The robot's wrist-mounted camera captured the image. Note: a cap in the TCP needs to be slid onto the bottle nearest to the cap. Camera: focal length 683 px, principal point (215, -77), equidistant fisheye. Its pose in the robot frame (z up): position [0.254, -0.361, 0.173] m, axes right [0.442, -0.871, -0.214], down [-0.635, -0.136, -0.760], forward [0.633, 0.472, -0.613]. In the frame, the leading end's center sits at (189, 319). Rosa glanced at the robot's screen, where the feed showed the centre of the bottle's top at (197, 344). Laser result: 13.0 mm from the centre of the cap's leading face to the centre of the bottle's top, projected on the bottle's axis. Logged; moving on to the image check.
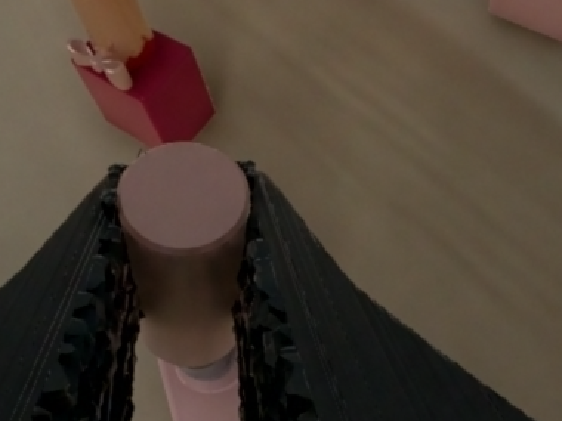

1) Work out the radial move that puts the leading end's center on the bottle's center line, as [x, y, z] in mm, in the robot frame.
[-1.6, 1.2, 0.0]
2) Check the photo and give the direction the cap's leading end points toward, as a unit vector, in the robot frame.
[-0.13, 0.19, -0.97]
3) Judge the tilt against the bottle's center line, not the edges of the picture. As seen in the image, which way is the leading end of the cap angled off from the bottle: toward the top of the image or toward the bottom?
bottom
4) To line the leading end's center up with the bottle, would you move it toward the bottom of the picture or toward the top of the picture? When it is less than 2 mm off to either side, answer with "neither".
neither
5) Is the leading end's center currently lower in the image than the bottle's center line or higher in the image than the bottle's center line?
Higher
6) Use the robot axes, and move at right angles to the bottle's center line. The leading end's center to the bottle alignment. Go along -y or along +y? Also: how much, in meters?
+y, 0.0012 m
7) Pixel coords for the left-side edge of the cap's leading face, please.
(137, 317)
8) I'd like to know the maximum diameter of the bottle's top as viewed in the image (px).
56 px
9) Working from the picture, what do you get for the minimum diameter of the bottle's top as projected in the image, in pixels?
50 px
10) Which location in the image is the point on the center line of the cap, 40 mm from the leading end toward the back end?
(183, 209)
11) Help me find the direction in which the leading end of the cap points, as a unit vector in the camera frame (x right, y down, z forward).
[-0.01, 0.80, 0.61]
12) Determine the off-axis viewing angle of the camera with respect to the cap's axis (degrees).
19 degrees
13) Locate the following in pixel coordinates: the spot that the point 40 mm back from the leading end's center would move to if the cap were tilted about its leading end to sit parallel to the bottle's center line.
(107, 219)
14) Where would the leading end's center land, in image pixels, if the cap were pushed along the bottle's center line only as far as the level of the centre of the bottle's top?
(207, 340)
